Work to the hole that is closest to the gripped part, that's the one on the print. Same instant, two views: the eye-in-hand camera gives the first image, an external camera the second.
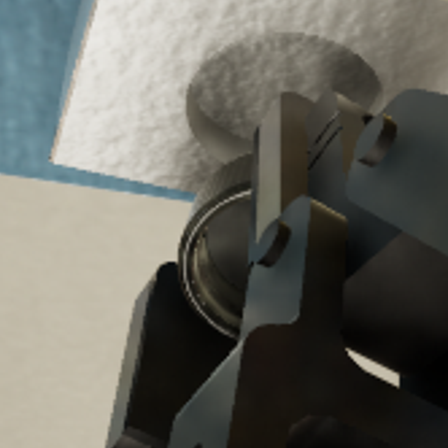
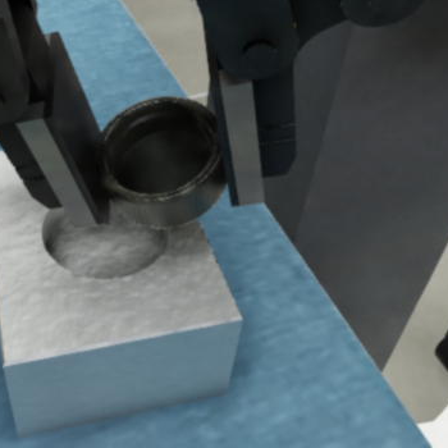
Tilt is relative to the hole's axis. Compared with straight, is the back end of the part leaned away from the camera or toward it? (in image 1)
Toward the camera

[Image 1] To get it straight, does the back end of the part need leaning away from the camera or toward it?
Away from the camera

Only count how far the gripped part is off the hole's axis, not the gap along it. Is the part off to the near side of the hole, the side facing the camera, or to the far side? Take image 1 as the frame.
far

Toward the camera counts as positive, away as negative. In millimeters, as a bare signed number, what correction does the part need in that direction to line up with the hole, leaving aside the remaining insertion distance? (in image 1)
16

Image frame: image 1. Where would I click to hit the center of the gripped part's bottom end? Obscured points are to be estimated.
x=281, y=226

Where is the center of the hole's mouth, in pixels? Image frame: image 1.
x=286, y=110

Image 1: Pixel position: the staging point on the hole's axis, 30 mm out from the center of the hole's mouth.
x=288, y=274

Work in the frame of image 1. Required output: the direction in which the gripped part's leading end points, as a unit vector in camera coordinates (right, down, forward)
[-0.04, -0.48, 0.88]

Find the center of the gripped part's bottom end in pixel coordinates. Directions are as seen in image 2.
x=168, y=178

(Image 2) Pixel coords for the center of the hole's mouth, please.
x=105, y=228

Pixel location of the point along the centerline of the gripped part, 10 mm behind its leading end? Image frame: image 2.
x=159, y=151

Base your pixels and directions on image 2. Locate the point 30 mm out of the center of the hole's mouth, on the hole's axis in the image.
x=104, y=121

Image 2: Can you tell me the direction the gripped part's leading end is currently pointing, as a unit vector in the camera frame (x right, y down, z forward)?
[0.25, 0.54, 0.81]

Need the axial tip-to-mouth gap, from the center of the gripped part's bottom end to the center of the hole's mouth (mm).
8 mm

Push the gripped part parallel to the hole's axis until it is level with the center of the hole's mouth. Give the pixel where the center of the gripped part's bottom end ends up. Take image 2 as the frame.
x=166, y=204

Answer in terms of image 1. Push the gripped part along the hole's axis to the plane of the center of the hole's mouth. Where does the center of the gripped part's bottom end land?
x=281, y=185

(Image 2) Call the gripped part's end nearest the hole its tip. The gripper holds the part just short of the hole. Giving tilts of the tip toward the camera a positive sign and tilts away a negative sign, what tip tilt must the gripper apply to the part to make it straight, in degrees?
+13°

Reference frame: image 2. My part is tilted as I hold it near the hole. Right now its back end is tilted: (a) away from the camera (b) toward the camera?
b
